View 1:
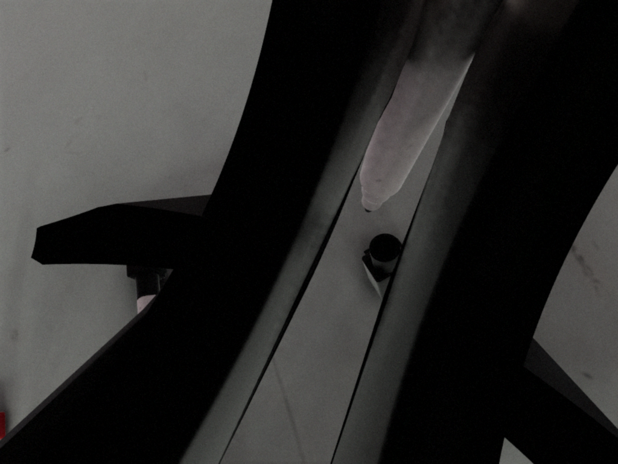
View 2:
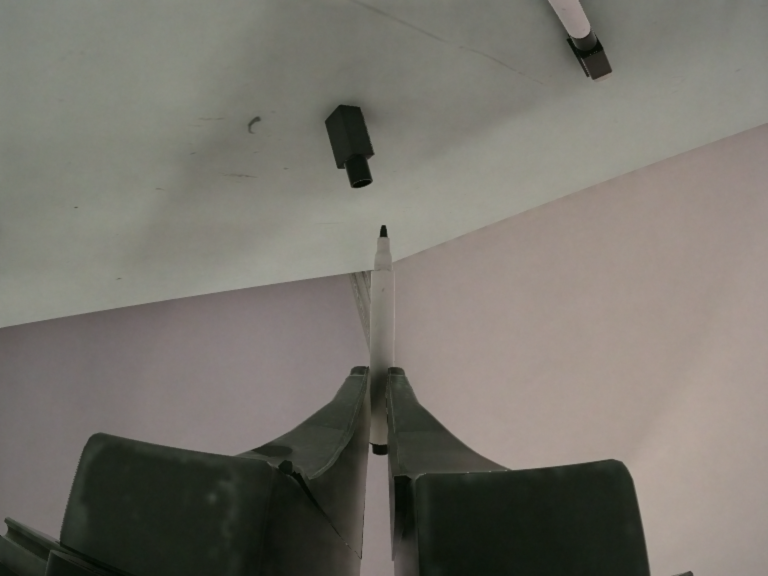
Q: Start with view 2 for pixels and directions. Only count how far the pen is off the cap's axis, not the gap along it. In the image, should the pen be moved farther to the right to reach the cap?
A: No

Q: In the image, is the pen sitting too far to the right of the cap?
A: Yes

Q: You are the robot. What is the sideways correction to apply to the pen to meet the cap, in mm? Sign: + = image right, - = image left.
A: -3.7 mm

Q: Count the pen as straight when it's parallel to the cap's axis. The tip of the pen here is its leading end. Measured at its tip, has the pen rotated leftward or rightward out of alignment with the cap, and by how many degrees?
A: Rightward, 16°

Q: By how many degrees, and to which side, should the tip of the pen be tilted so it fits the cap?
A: 16° to the left

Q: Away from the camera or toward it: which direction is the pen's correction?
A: Toward the camera.
